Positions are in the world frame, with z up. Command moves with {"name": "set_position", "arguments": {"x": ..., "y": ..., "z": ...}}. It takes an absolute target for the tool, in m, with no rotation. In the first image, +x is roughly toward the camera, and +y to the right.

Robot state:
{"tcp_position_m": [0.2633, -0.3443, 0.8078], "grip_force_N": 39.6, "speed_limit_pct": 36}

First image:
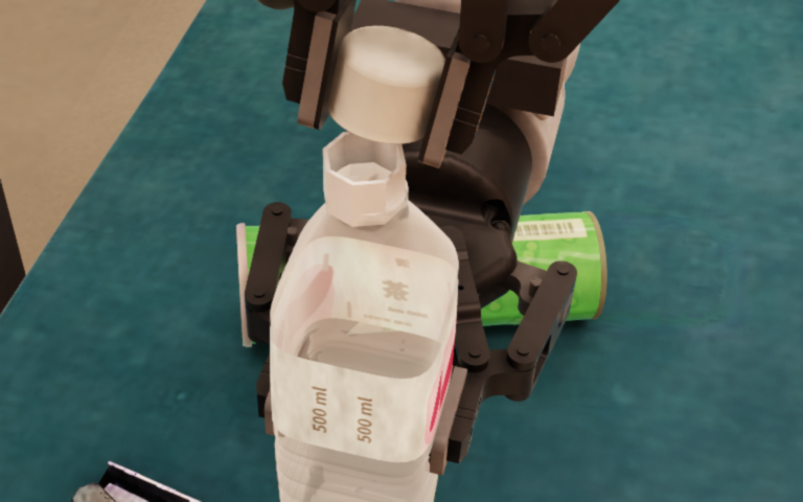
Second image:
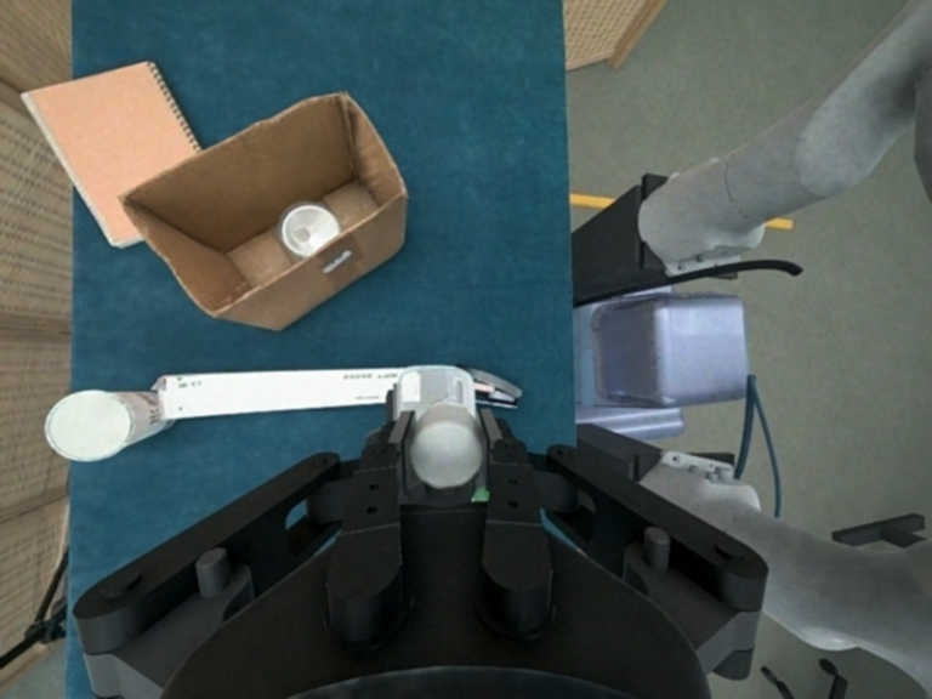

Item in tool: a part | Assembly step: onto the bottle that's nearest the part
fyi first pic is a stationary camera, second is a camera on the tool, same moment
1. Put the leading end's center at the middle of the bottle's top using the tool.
{"name": "set_position", "arguments": {"x": 0.2620, "y": -0.3488, "z": 0.7892}}

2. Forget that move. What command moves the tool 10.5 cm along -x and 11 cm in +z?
{"name": "set_position", "arguments": {"x": 0.1583, "y": -0.3443, "z": 0.9178}}
